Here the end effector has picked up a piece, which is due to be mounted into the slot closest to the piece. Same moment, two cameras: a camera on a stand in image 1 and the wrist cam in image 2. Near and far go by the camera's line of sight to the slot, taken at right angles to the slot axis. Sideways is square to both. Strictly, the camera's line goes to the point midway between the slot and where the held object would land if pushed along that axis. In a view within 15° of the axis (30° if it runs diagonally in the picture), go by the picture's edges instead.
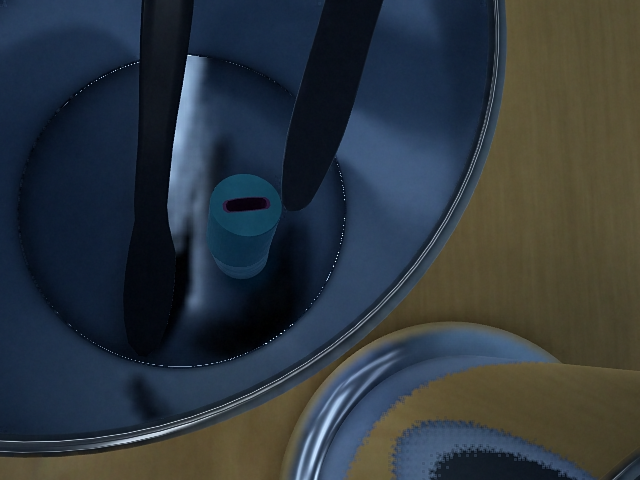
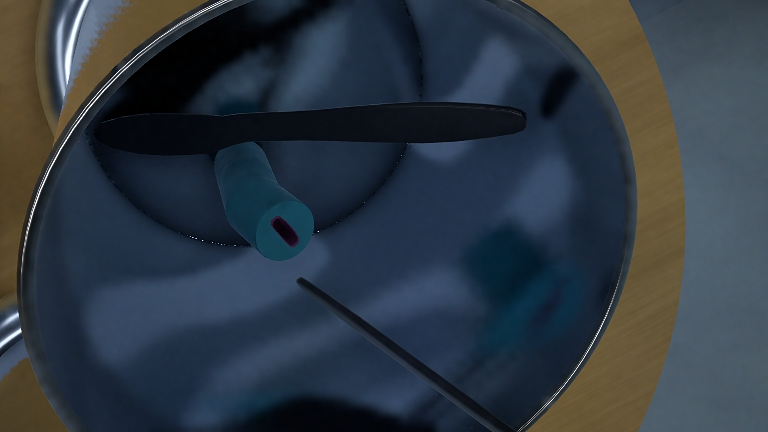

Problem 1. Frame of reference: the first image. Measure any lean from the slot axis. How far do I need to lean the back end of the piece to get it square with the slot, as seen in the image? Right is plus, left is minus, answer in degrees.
3°
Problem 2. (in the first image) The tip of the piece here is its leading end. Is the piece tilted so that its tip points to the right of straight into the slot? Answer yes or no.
yes
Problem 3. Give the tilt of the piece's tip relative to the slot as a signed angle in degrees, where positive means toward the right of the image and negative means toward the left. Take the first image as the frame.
+3°
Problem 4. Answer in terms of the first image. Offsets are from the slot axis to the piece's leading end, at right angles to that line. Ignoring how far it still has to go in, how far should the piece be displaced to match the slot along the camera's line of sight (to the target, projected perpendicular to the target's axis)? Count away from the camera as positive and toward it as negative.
+2.1 mm
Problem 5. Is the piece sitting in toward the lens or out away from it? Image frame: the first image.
in
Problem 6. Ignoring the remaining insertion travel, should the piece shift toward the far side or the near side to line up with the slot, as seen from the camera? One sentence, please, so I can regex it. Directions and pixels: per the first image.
It should shift toward the far side.
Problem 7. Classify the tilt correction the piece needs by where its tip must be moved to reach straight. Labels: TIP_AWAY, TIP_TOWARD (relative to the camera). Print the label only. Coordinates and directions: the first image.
TIP_AWAY
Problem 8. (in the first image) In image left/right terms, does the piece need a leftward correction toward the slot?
Yes
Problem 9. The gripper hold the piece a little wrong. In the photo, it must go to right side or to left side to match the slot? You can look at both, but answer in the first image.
Left side
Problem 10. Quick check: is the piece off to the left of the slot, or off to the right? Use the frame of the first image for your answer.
It's off to the right.
